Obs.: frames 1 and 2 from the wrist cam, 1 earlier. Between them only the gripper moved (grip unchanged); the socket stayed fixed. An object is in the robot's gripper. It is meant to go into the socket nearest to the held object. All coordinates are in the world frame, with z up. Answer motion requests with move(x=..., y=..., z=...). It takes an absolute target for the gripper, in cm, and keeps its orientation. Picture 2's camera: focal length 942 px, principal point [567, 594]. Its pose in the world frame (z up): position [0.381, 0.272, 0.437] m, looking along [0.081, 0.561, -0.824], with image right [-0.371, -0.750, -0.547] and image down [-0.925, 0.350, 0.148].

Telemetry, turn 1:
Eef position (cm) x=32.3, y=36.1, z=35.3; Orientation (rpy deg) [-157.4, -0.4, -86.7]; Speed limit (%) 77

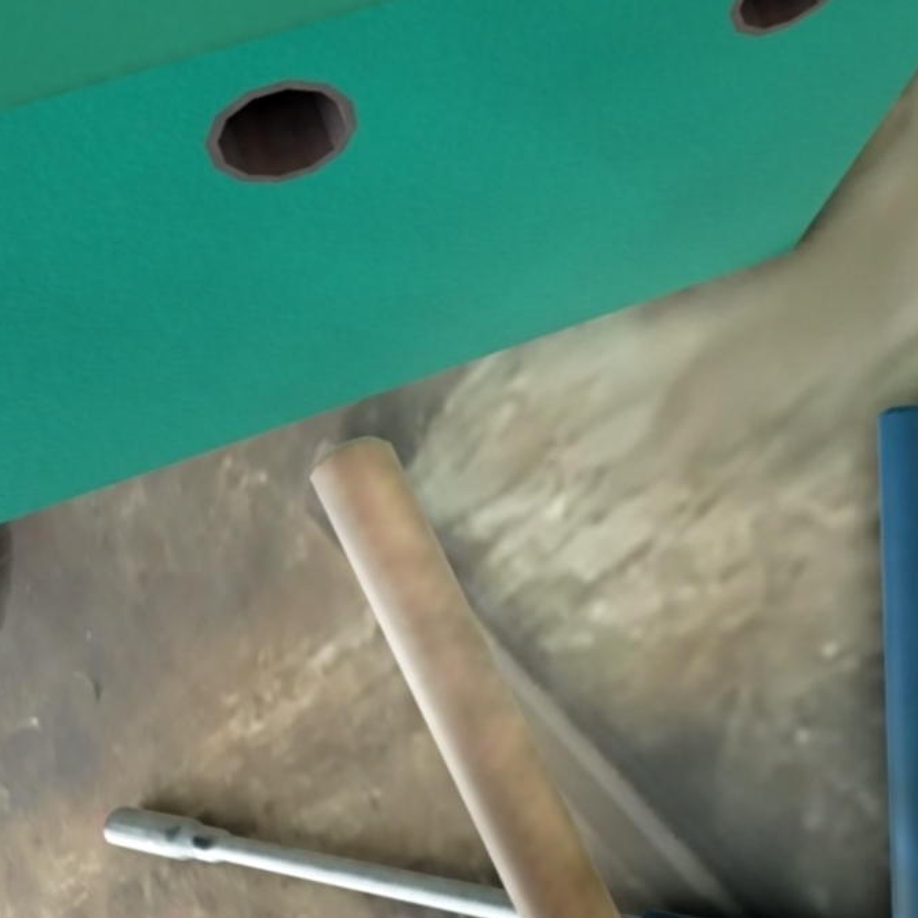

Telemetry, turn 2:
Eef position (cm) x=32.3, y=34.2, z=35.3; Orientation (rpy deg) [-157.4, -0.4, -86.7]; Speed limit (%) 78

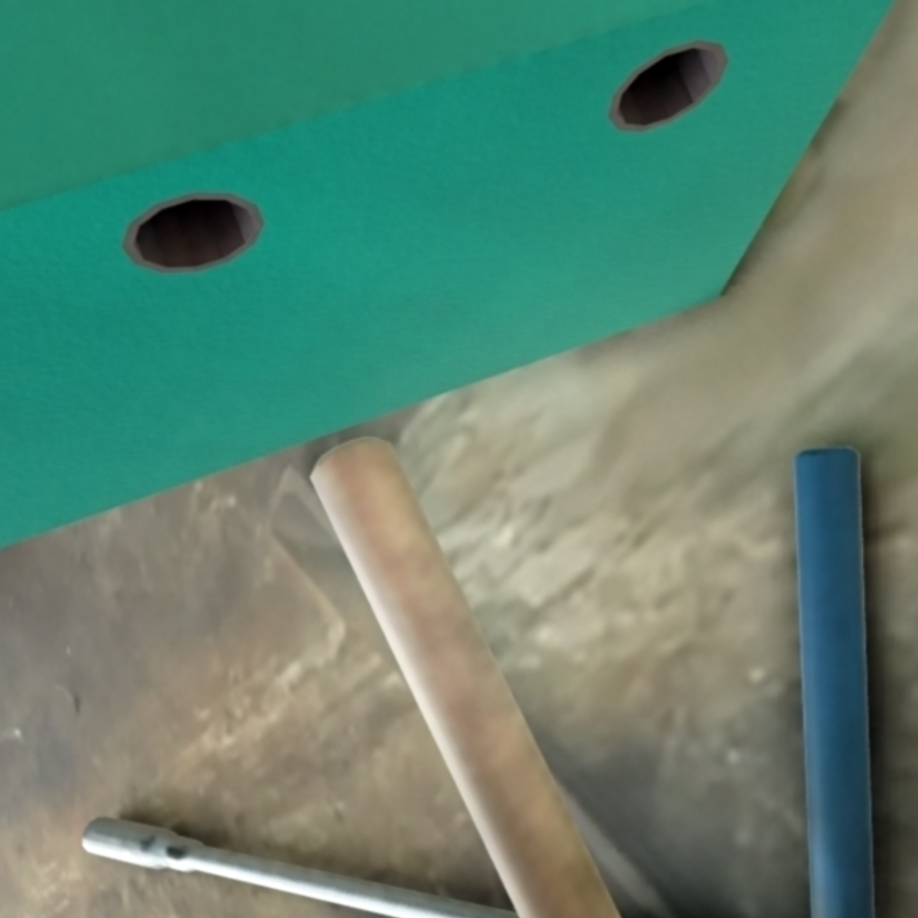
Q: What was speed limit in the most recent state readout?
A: 78%

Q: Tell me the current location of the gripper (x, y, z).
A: x=32.3, y=34.2, z=35.3

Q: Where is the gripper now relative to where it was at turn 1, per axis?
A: x=0.0, y=-1.9, z=0.0

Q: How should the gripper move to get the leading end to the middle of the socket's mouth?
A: move(x=35.3, y=34.7, z=35.8)

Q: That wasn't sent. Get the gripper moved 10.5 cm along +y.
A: move(x=32.3, y=44.7, z=35.3)
